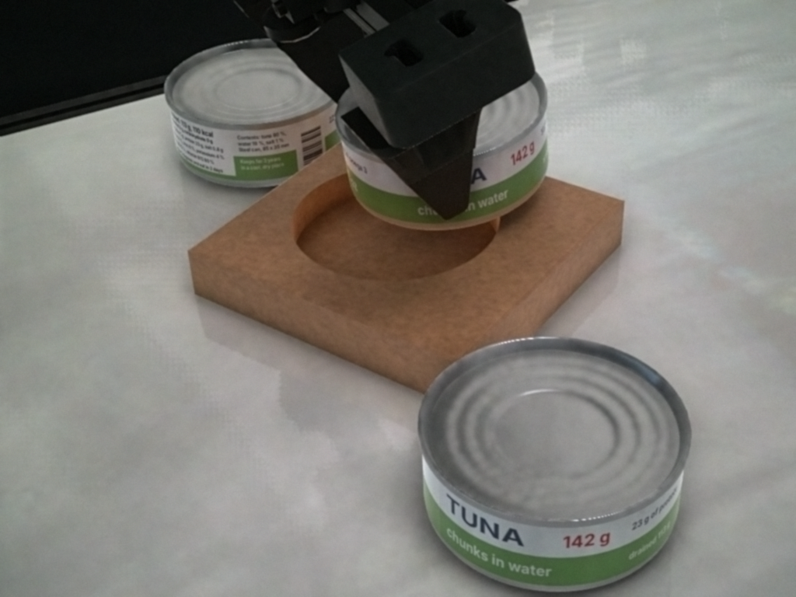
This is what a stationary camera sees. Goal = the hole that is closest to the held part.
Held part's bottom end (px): (449, 173)
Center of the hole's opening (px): (395, 218)
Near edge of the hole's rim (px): (395, 280)
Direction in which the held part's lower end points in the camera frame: [0.14, 0.76, 0.63]
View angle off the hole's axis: 56°
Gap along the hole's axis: 7 mm
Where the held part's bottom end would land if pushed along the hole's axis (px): (449, 187)

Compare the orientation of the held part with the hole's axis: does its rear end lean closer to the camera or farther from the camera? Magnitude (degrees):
Closer, 3°

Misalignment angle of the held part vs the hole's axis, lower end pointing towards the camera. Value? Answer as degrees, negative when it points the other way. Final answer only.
-3

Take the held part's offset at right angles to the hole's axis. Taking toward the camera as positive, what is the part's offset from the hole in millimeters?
-22 mm

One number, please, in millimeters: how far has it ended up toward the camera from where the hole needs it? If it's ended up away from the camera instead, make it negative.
-22 mm

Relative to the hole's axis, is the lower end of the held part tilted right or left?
Right

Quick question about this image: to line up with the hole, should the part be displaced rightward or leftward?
It should be displaced leftward.

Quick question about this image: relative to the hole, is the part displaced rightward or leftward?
It's displaced rightward.
